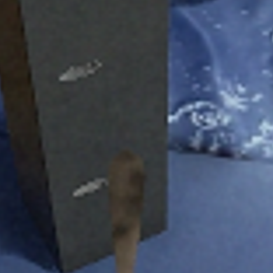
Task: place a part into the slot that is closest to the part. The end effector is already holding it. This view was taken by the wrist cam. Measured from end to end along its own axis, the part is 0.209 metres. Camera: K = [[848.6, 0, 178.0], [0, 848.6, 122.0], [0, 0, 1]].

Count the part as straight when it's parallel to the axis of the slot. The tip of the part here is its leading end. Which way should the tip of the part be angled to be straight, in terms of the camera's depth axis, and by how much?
Toward the camera, 10.5°

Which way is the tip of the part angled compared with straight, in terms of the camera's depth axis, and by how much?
Away from the camera, 10.5°

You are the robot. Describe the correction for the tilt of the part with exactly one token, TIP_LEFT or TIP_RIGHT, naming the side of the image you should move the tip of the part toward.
TIP_LEFT

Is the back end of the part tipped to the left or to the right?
left
